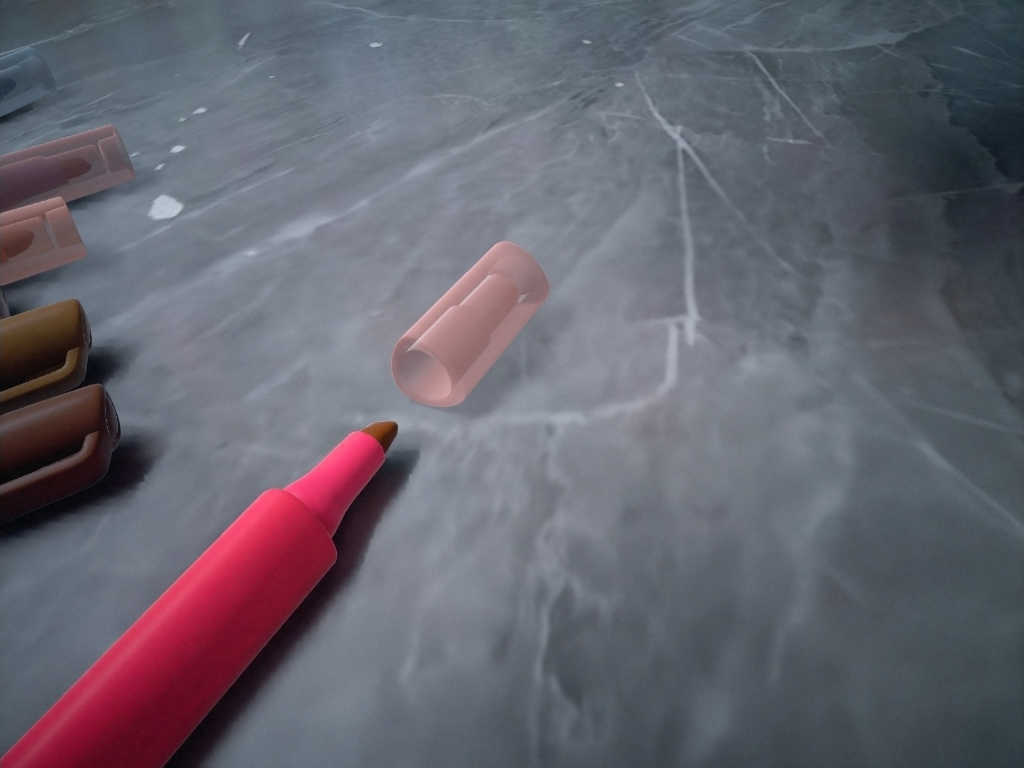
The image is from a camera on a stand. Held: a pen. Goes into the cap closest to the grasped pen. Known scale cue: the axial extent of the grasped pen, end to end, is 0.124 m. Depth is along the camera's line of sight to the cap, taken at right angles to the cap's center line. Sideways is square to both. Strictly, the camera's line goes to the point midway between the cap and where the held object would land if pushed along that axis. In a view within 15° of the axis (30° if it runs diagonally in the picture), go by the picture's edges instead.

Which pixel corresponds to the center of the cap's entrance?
(424, 375)
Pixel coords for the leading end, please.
(393, 422)
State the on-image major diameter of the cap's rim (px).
60 px
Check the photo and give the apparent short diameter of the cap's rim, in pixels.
37 px
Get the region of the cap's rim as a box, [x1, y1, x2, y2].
[399, 351, 449, 399]
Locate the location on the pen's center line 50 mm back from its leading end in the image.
(189, 646)
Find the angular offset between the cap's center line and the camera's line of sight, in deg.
52°
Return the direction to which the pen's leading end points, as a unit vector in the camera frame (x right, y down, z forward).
[0.47, -0.58, 0.66]
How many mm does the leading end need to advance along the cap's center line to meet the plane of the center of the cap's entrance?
10.8 mm
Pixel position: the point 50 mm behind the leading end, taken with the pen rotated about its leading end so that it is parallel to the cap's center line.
(191, 648)
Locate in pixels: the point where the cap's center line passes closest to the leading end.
(391, 412)
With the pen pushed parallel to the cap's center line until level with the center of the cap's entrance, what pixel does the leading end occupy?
(426, 385)
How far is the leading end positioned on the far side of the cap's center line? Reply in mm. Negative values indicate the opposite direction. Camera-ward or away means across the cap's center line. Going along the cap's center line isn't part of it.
+1.6
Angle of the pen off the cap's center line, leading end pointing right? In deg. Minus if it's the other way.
+1
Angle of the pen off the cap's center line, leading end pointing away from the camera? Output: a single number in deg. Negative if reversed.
0
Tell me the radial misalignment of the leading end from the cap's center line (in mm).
2.2 mm
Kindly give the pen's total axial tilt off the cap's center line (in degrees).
1°
